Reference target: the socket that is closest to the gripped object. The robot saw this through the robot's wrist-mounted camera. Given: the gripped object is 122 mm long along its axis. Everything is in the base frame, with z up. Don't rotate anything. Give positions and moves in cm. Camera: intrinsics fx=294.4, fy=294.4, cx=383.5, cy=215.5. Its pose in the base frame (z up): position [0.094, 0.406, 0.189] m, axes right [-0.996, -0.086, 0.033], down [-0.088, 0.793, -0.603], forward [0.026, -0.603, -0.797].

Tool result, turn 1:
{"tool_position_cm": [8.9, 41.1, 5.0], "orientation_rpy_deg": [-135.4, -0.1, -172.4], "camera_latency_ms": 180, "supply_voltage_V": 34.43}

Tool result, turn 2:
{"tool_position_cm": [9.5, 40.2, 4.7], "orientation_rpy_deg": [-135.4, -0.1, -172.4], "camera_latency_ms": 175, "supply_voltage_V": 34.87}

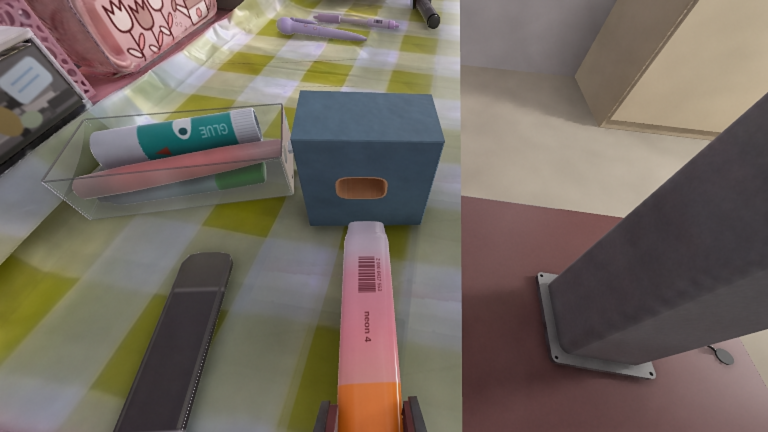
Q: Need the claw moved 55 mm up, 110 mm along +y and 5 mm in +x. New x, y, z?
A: [10.0, 51.2, 10.2]
